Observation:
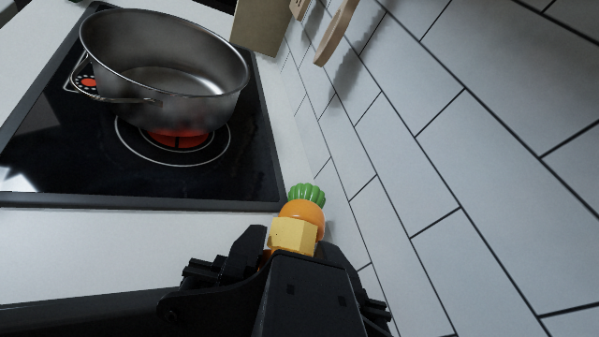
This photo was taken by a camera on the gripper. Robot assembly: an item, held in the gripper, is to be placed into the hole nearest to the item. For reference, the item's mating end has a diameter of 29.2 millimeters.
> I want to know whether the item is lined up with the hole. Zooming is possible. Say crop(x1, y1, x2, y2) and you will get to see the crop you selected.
crop(230, 170, 340, 280)
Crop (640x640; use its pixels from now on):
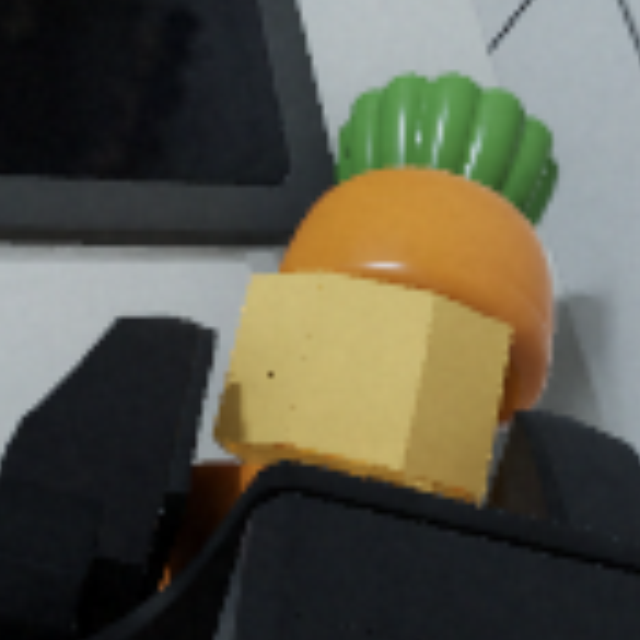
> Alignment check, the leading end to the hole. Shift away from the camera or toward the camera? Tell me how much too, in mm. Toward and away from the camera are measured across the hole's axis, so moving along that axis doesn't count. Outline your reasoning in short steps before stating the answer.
Leading end at (381, 312), hole at (399, 370)
Gap along the axis ≈ 6.2 mm
Pushed straight in, it lands at (392, 268)
Its miss has a component of 97.2 px toward the camera
Scale that way ≈ 4.64 px/mm
Offset = 97.2 / 4.64 = 20.9 mm
So: 20.9 mm away
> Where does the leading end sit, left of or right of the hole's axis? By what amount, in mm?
3.6 mm left
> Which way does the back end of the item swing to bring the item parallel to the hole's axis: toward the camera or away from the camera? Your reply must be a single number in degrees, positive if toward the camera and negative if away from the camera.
22
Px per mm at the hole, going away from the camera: 4.3
